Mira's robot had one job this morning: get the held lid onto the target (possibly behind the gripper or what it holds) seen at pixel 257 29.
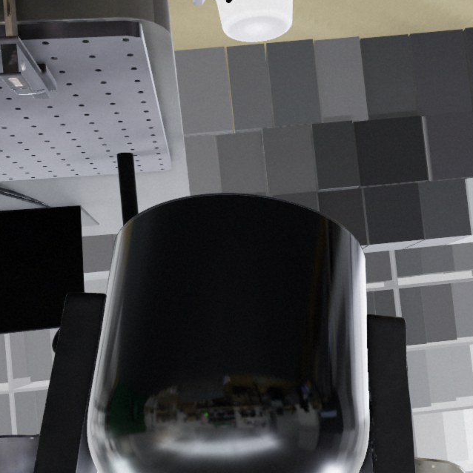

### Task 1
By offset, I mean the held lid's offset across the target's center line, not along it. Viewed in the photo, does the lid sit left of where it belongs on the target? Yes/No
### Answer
Yes
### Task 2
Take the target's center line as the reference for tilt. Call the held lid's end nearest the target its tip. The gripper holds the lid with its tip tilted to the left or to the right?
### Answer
The tip is tilted to the right.
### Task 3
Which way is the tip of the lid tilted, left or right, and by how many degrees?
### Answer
Right, 7 degrees
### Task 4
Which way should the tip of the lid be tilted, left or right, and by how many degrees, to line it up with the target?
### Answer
Left, 7 degrees
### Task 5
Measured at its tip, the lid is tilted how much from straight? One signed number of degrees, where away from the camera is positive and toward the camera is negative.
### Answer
+26°
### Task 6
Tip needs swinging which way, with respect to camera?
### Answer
Toward the camera.
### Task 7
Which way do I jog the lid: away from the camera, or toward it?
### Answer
toward
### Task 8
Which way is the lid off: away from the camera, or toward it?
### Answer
away
